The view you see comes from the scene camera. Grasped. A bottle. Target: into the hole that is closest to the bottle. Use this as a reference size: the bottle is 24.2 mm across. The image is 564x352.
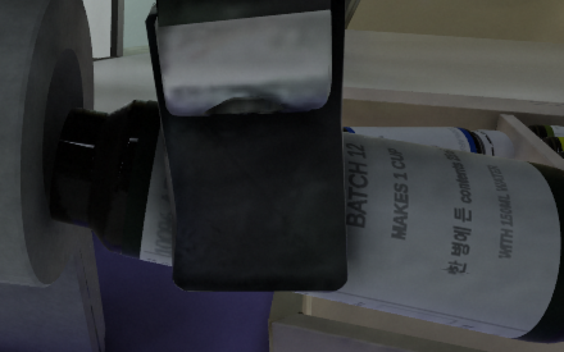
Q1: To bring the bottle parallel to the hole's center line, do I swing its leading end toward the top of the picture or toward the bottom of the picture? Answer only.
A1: Down

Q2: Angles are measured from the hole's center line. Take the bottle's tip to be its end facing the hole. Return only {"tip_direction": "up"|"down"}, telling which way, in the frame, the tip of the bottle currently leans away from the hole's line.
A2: {"tip_direction": "up"}

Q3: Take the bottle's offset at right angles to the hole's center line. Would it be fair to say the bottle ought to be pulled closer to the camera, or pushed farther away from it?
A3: pushed

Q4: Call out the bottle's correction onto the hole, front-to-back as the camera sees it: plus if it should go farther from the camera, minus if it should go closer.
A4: +3 mm

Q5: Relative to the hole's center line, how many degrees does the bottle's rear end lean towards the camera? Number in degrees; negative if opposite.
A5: -3

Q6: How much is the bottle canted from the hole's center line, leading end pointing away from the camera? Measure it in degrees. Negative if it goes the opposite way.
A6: -3

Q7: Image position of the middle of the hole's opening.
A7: [65, 131]

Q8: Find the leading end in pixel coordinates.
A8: [65, 163]

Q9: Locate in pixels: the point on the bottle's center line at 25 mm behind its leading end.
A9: [225, 193]

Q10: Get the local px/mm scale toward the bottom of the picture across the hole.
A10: 6.1

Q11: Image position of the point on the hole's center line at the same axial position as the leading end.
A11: [72, 132]

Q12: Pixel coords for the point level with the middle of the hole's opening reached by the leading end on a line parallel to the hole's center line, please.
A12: [58, 162]
